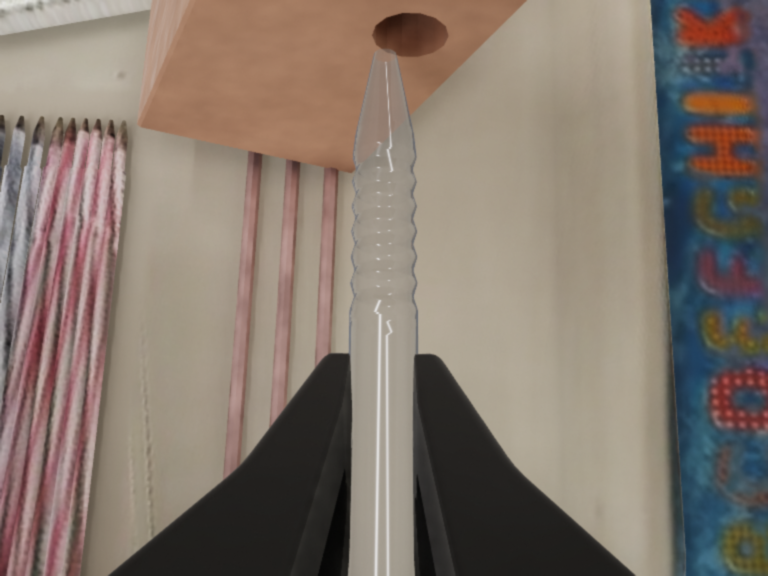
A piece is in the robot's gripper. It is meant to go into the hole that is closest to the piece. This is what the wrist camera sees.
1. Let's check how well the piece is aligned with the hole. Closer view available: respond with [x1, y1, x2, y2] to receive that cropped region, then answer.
[280, 0, 520, 240]
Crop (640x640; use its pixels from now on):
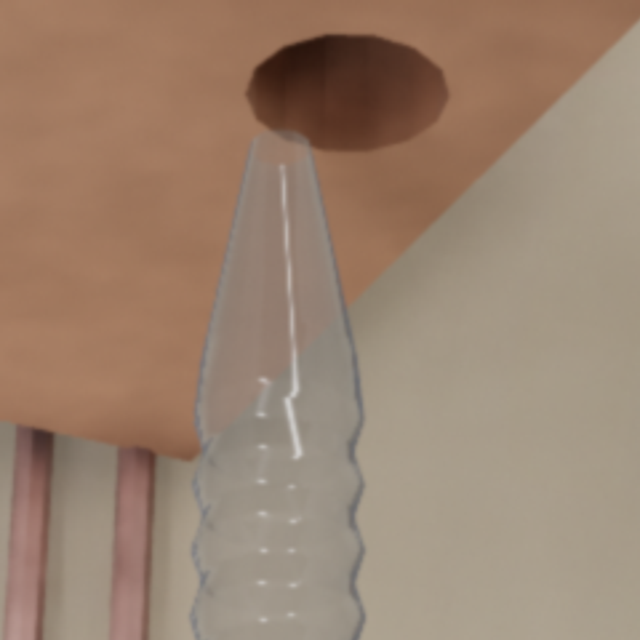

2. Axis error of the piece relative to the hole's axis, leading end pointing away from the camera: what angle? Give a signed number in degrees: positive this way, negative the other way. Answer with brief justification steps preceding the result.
If it were straight, the piece would be seen about 57° from end-on
It's seen about 55° from end-on
Its back end leans 57 - 55 = 2° closer to the camera, so its leading end points farther from the camera
Answer: 2

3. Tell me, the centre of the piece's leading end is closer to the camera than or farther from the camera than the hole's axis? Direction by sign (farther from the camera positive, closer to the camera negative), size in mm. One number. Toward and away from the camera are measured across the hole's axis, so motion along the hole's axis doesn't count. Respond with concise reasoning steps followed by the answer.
Leading end at [280, 147], hole at [347, 95]
Gap along the axis ≈ 2.5 mm
Pushed straight in, it lands at [281, 110]
Its miss has a component of 16.2 px farther from the camera
Scale that way ≈ 9.84 px/mm
Offset = 16.2 / 9.84 = 1.6 mm
Answer: 1.6

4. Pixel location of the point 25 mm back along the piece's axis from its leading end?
[278, 533]

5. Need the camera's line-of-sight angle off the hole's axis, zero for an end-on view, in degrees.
56°

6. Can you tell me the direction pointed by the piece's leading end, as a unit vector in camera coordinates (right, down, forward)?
[0.00, -0.94, 0.34]

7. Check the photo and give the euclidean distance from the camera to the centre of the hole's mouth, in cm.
14.5 cm

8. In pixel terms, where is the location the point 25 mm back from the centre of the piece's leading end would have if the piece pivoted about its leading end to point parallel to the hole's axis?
[270, 540]

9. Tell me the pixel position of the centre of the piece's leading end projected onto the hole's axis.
[347, 132]
